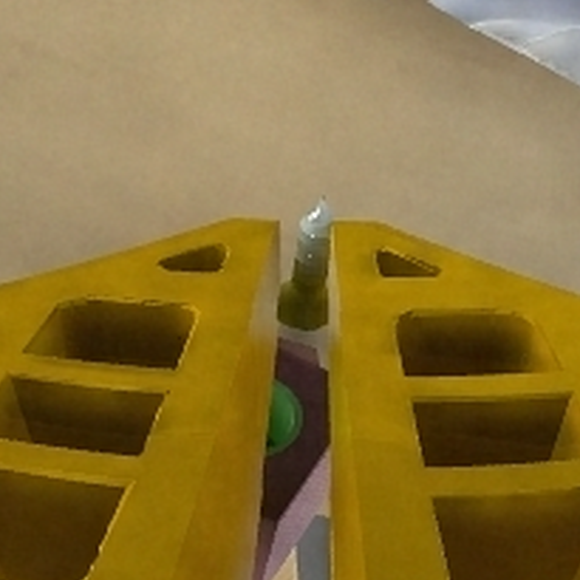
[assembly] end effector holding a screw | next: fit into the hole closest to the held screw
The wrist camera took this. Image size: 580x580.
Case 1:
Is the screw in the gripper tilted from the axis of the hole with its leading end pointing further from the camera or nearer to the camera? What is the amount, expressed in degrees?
1° further
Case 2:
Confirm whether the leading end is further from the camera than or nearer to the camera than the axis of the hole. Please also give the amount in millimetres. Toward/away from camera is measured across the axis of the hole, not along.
3.0 mm further
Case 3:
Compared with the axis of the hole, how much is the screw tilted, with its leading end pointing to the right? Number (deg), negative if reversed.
1
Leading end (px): [303, 310]
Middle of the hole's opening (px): [245, 413]
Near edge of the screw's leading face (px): [298, 334]
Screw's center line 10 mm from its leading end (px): [315, 243]
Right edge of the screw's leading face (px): [337, 315]
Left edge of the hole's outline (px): [198, 403]
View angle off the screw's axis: 43°
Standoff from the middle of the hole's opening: 16.0 mm
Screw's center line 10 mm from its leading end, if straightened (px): [317, 242]
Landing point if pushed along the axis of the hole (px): [283, 400]
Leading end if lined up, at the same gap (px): [262, 323]
